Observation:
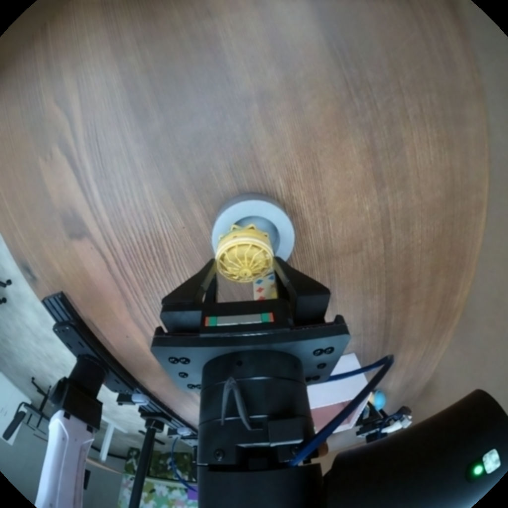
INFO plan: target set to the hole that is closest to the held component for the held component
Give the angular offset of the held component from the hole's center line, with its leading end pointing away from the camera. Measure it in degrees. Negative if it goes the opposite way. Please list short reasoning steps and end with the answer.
If it were straight, the held component would be seen about 25° from end-on
It's seen about 40° from end-on
Its rear end leans 40 - 25 = 15° away from the camera, so its leading end points toward the camera
Answer: -15
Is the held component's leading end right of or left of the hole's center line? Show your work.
Leading end at (244, 244), hole at (253, 241)
Gap along the axis ≈ 9.0 mm
Pushed straight in, it lands at (244, 240)
Its miss has a component of 9.5 px left
Scale that way ≈ 1.04 px/mm
Offset = 9.5 / 1.04 = 9.1 mm
Answer: left
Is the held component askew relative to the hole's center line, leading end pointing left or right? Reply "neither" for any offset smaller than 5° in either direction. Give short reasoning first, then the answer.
Leading end at (244, 244)
30 mm back along its center line: (245, 268)
If it were straight, that would be at (244, 260)
The difference has a component of 0.1 px right
At about 1.22 px/mm, that's 0.1 / 1.22 = 0.1 mm
Its rear end leans asin(0.1 / 30) = 0° that way
Answer: neither
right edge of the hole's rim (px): (280, 239)
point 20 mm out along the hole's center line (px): (254, 250)
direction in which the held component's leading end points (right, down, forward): [-0.07, -0.67, 0.74]
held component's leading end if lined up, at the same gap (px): (254, 245)
